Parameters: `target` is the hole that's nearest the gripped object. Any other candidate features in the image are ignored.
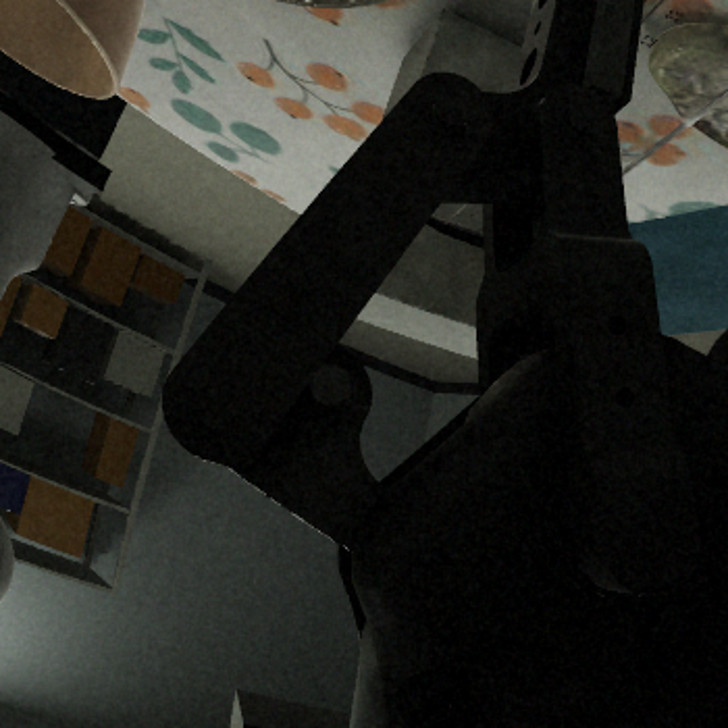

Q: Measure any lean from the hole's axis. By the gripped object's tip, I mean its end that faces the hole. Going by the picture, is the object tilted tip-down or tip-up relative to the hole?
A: tip-down

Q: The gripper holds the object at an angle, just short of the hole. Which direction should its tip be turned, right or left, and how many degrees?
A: Left, 5 degrees

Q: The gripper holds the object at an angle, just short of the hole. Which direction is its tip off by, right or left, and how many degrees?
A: Right, 5 degrees

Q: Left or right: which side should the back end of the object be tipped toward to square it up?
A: Right
